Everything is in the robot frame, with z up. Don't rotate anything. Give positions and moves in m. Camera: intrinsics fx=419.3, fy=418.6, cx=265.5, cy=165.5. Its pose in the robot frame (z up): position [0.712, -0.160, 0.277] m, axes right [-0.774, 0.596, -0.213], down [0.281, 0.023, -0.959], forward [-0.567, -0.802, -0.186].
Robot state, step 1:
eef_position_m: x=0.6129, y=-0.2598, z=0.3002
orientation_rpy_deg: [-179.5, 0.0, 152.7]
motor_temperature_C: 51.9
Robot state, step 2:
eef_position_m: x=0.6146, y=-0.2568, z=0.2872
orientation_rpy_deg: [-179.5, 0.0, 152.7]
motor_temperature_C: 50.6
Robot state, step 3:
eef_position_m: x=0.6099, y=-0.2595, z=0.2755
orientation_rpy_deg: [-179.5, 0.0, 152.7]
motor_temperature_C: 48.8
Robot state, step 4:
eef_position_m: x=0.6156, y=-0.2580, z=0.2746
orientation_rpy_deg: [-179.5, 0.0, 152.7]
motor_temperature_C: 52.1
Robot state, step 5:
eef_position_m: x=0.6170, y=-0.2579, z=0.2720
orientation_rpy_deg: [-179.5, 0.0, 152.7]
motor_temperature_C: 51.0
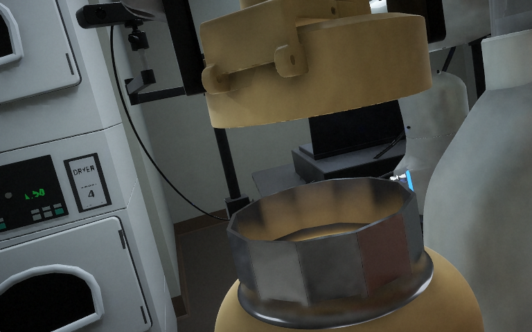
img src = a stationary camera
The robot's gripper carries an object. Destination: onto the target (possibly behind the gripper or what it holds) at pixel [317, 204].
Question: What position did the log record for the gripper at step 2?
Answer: x=0.6146, y=-0.2568, z=0.2872
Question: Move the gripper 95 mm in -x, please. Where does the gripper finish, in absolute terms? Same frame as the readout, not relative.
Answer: x=0.5220, y=-0.2579, z=0.2720
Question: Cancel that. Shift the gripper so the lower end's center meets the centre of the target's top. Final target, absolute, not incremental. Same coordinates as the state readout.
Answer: x=0.6219, y=-0.2623, z=0.2396
